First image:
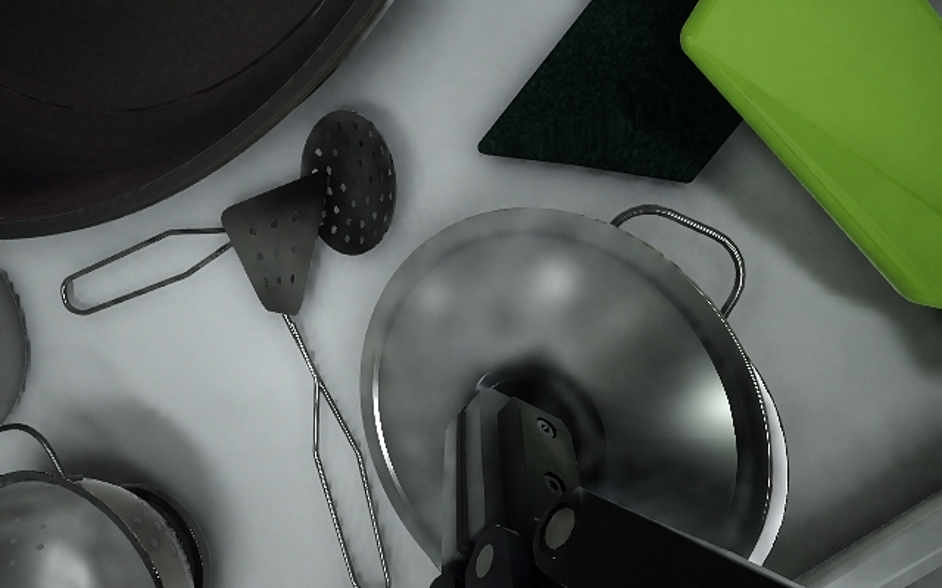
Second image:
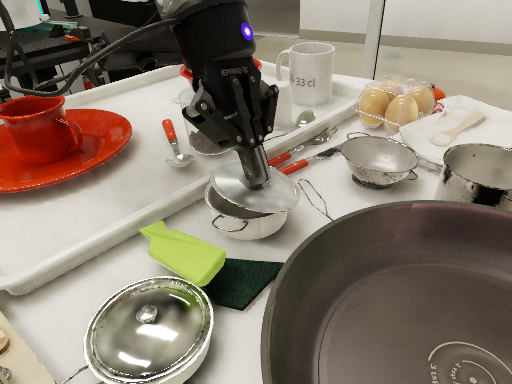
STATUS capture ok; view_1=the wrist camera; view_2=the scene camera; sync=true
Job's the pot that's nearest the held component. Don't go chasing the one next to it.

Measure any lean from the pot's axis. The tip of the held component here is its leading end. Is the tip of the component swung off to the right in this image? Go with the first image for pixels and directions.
Yes.
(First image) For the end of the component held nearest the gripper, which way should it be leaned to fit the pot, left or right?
right
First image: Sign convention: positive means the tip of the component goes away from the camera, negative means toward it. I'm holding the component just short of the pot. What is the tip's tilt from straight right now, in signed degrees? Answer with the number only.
-8
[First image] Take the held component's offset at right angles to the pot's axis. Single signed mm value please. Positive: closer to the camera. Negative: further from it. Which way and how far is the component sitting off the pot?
12.3
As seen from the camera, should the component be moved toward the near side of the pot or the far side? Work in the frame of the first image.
far
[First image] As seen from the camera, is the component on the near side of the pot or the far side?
near
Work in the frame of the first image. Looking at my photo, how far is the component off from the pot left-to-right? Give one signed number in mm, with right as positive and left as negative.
-12.3 mm
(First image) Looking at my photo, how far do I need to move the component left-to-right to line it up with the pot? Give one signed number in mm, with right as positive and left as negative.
+12.3 mm
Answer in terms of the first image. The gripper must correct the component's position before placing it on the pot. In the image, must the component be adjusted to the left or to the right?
To the right
